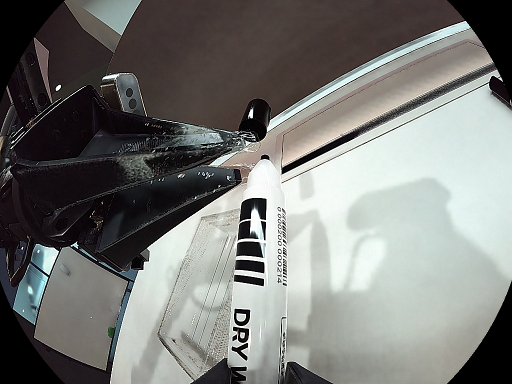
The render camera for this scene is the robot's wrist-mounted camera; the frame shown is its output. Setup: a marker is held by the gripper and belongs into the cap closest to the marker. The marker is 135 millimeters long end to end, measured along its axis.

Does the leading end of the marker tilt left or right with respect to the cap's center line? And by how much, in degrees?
3.9° left

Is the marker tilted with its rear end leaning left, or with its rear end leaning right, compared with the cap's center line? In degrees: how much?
3.9° right
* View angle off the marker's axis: 41.9°
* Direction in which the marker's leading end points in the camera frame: [0.05, -0.80, 0.60]
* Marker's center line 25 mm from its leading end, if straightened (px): [259, 198]

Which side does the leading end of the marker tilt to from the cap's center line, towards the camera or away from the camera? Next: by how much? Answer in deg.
4.5° towards

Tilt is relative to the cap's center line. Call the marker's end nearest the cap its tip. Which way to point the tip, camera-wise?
Away from the camera.
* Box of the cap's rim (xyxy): [239, 119, 265, 141]
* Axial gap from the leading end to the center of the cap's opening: 20 mm
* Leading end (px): [265, 154]
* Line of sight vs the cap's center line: 30.4°
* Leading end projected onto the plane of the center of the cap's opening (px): [267, 132]
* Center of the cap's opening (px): [252, 130]
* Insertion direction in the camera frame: [0.11, -0.74, 0.66]
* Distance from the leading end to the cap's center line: 8 mm
